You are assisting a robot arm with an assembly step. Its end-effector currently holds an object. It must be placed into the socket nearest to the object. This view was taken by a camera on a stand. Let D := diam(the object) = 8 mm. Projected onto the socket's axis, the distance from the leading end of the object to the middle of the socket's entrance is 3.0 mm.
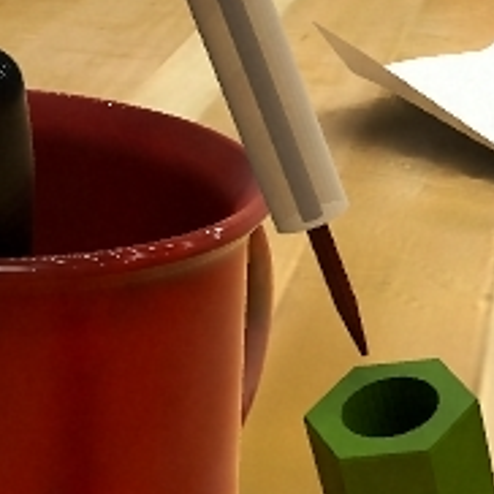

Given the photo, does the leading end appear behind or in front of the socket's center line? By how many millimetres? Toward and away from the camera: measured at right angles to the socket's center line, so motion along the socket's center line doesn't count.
Behind, 6.1 mm
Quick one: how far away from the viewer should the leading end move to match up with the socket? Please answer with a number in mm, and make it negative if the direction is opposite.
-6.1
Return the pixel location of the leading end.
(365, 354)
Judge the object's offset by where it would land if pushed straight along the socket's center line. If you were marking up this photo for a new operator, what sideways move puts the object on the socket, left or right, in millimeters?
Right, 1.3 mm
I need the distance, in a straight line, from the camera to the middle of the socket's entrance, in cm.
20.3 cm
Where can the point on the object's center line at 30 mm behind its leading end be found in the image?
(264, 90)
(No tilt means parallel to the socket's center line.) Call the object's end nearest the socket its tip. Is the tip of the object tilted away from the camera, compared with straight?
No
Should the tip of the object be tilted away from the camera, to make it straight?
Yes
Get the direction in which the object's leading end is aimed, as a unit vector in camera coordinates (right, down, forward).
[0.32, 0.86, 0.39]
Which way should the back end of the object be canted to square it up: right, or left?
It should be canted right.
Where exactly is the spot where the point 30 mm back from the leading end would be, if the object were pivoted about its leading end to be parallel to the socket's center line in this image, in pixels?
(305, 104)
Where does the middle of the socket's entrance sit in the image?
(390, 406)
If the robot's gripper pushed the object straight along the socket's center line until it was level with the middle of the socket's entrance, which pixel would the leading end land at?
(370, 377)
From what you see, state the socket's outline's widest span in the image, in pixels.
100 px
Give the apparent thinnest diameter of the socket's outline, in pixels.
58 px
